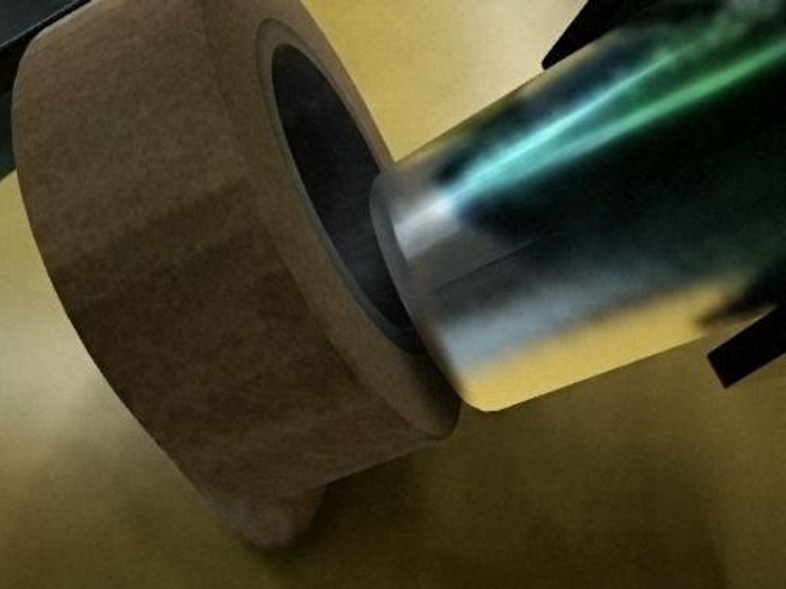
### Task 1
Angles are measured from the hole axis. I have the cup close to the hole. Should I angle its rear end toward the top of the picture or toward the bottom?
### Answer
Bottom
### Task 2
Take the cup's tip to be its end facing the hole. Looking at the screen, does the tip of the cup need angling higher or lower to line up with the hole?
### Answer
Higher
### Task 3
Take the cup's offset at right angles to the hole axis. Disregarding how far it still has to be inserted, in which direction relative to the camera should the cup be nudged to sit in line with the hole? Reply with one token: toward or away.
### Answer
toward
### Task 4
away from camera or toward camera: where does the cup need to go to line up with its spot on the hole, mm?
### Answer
toward camera, 7.7 mm
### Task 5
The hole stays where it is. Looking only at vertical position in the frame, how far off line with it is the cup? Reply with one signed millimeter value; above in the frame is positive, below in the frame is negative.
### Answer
-24.7 mm
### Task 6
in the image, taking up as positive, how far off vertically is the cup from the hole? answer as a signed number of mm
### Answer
-24.7 mm
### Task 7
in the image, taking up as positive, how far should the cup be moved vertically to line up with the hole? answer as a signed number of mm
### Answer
+24.7 mm
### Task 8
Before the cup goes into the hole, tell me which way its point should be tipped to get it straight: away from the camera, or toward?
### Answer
Away
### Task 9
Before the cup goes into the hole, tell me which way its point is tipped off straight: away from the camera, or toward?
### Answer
Toward
